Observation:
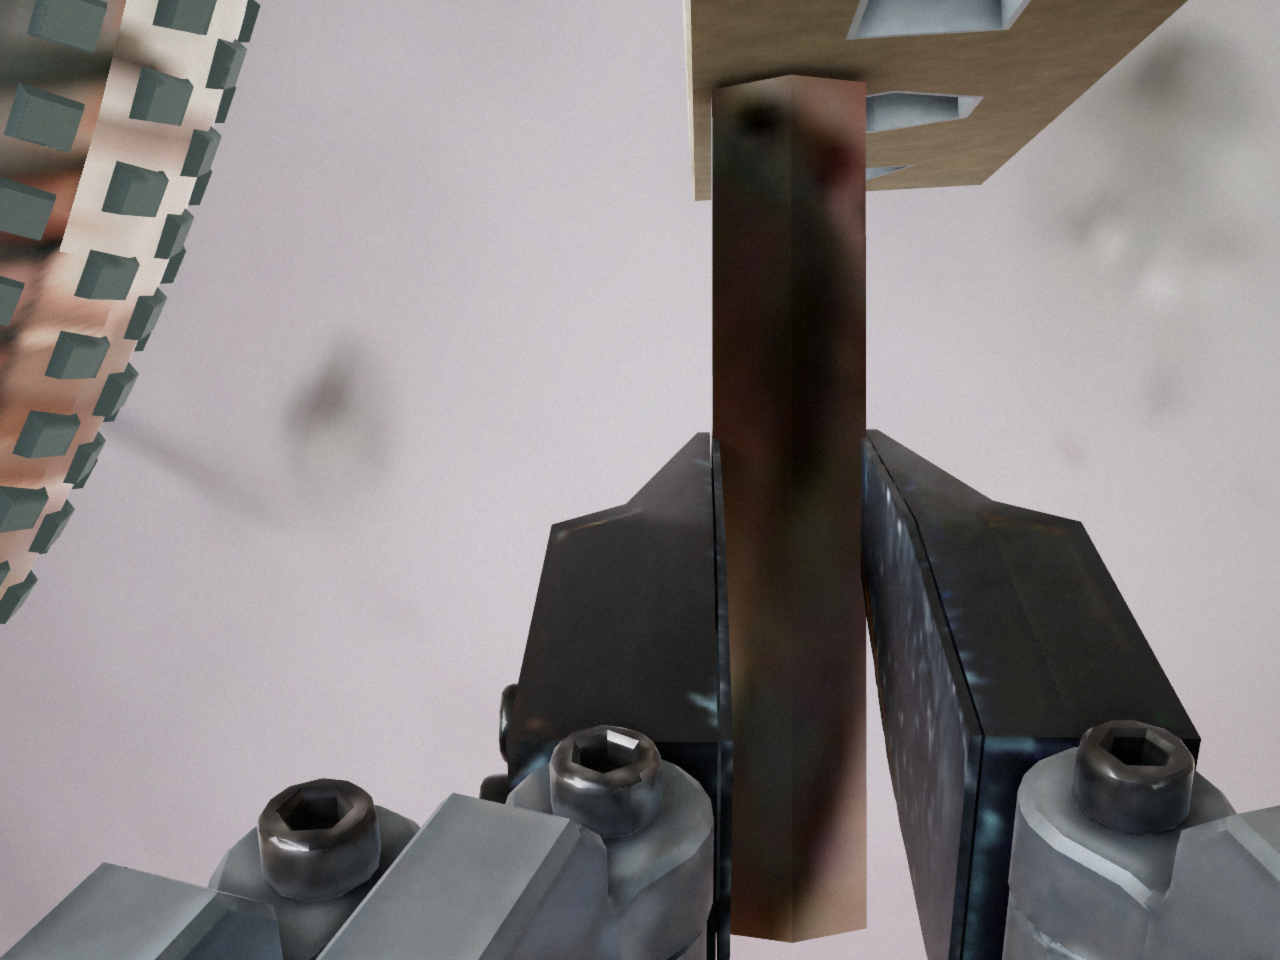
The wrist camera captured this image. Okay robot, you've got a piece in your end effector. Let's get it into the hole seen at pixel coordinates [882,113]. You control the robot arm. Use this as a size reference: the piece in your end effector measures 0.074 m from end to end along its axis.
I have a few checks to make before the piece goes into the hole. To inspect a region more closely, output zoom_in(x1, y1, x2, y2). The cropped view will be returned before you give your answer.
zoom_in(340, 0, 1130, 790)
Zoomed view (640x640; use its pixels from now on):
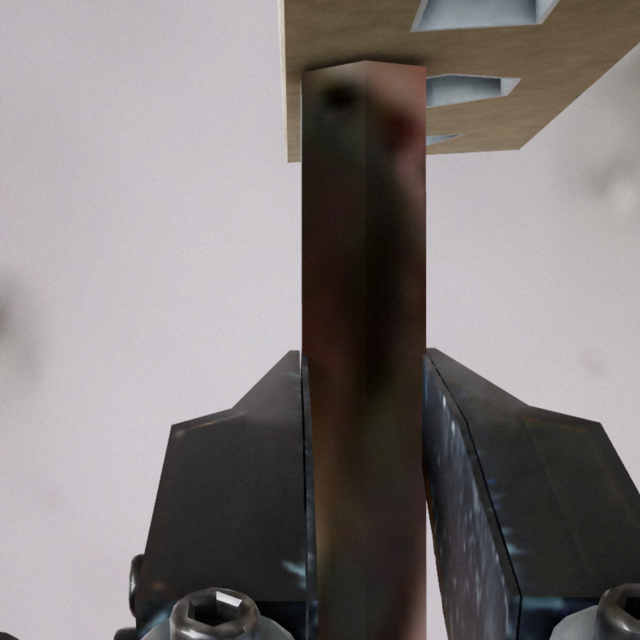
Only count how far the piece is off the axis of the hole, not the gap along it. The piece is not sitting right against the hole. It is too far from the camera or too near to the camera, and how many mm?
Too near to the camera, by 13.8 mm.
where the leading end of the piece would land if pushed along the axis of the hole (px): (361, 71)
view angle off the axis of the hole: 78 degrees
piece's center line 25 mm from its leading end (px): (369, 302)
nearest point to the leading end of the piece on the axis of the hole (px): (439, 98)
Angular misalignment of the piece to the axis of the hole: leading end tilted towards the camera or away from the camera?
away
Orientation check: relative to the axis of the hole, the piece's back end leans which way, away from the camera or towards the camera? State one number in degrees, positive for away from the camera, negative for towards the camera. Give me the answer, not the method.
-2
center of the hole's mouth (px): (439, 91)
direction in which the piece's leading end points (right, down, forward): [-0.04, -1.00, 0.01]
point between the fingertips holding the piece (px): (359, 368)
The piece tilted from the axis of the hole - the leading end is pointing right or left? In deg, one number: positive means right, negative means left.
1
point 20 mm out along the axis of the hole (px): (446, 256)
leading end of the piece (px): (361, 78)
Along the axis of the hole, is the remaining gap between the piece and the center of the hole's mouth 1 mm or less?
yes
